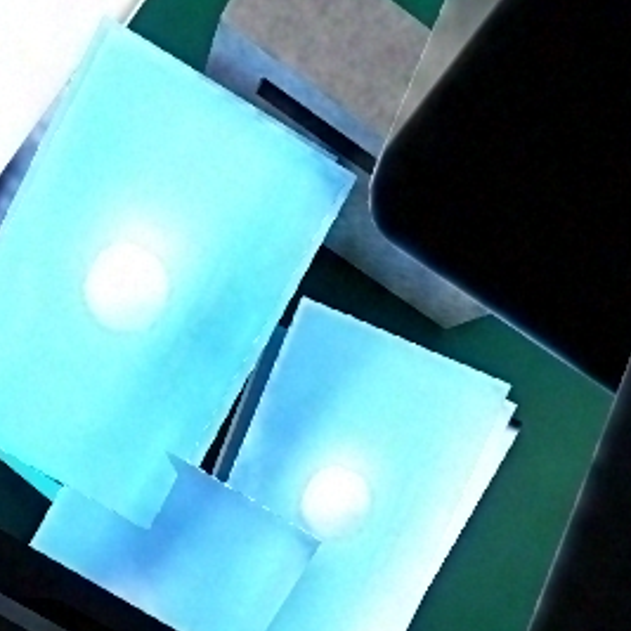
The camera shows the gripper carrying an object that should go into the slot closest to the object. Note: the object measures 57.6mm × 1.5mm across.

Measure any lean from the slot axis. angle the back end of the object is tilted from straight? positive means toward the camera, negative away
-2°
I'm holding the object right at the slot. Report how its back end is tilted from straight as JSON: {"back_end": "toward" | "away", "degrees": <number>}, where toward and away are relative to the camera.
{"back_end": "away", "degrees": 2}
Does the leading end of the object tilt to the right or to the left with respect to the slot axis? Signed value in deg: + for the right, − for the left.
-1
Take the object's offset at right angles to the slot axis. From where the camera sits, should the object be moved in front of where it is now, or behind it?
in front
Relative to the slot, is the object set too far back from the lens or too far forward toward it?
Too far back from the lens, 1.7 mm.
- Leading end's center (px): (215, 477)
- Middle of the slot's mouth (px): (377, 170)
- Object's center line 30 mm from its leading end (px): (147, 590)
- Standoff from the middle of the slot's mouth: 72.8 mm
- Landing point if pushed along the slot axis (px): (398, 187)
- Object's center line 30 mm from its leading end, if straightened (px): (144, 589)
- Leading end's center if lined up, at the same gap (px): (193, 464)
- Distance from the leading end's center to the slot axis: 6.0 mm
